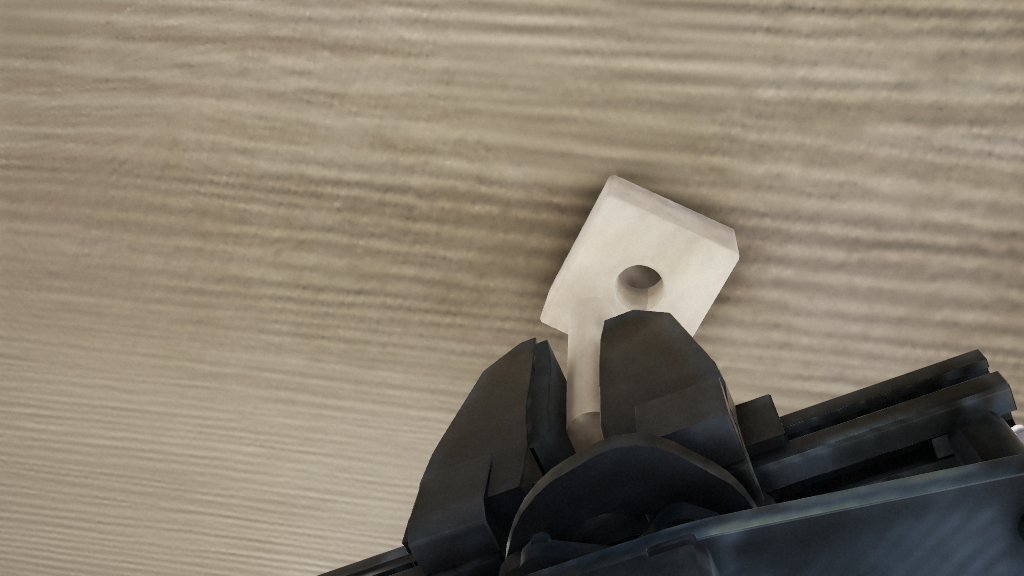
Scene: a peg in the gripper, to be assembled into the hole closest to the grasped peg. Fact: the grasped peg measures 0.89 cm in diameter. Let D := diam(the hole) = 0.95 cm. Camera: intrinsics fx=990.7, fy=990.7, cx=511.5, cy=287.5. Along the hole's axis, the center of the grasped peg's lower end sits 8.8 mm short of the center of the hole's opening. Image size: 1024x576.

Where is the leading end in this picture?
[592, 317]
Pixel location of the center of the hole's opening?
[639, 289]
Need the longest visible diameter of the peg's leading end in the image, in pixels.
47 px
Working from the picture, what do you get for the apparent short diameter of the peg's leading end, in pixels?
43 px
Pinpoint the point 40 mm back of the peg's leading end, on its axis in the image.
[594, 417]
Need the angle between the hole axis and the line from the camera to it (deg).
20.0°
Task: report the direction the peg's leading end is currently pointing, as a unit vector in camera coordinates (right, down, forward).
[0.07, -0.36, 0.93]
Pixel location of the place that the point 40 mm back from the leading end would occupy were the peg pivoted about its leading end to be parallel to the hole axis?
[572, 412]
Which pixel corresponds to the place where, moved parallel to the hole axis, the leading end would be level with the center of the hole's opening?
[595, 300]
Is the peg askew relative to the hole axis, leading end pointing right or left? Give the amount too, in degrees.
Left, 4.9°
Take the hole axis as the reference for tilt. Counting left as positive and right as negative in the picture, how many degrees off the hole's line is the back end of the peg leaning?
-4.9°
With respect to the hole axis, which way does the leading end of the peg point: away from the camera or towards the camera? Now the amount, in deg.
Towards, 0.4°
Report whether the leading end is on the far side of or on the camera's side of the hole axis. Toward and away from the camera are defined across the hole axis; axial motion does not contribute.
Far side
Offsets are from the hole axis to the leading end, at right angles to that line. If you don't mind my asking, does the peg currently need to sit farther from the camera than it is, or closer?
closer
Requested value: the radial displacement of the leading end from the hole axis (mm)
9.0 mm
